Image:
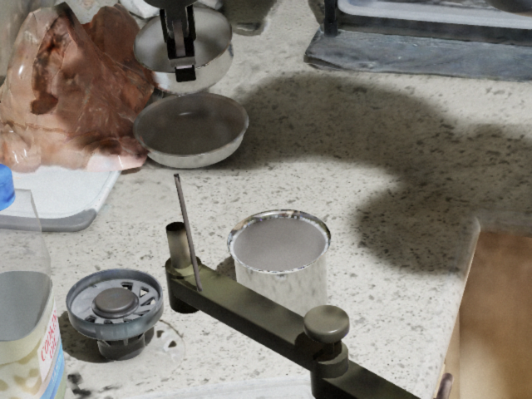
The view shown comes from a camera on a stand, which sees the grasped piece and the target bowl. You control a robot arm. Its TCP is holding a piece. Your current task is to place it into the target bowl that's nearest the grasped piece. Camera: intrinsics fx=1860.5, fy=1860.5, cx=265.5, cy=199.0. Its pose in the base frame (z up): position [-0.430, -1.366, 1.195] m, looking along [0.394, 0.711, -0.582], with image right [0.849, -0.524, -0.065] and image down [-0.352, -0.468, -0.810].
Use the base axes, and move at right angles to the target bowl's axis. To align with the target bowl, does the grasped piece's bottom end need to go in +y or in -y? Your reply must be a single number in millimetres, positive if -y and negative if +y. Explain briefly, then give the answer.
Move right ≈ -6.3 mm, along [0.89, -0.45, 0.00]
Move away from the camera ≈ 18.2 mm, along [0.45, 0.89, 0.00]
y: -6.3 × -0.45 + 18.2 × 0.89 = 19.0 mm
Answer: -19.0
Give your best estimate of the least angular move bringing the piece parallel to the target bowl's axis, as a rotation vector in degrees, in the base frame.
[-4, 10, 0]
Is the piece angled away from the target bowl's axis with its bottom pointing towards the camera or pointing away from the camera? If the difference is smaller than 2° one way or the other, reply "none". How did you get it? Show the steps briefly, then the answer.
Bottom at (190, 67)
10 mm back along its center line: (188, 61)
If it were straight, that would be at (189, 60)
The difference has a component of 0.7 px towards the camera
At about 0.47 px/mm, that's 0.7 / 0.47 = 1.5 mm
Its rear end leans asin(1.5 / 10) = 9° that way, so its bottom points away from the camera
Answer: Away
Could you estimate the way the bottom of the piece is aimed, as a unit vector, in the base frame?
[0.17, 0.07, -0.98]
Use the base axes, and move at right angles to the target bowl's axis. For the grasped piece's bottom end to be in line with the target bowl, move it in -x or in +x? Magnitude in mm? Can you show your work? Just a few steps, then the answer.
Move right ≈ -6.3 mm, along [0.89, -0.45, 0.00]
Move away from the camera ≈ 18.2 mm, along [0.45, 0.89, 0.00]
x: -6.3 × 0.89 + 18.2 × 0.45 = 2.6 mm
Answer: +x, 2.6 mm
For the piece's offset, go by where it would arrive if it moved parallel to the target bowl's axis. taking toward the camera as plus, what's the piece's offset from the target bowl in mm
+18.2 mm
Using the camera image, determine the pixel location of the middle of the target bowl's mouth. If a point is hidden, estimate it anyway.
(190, 123)
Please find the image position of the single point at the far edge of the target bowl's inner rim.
(187, 93)
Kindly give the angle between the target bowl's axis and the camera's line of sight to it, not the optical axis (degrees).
57°
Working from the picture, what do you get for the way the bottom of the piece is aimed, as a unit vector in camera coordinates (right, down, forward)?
[0.17, 0.70, 0.69]
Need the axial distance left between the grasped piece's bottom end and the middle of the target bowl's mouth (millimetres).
84.7 mm
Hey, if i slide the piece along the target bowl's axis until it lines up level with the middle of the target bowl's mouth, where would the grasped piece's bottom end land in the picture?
(196, 131)
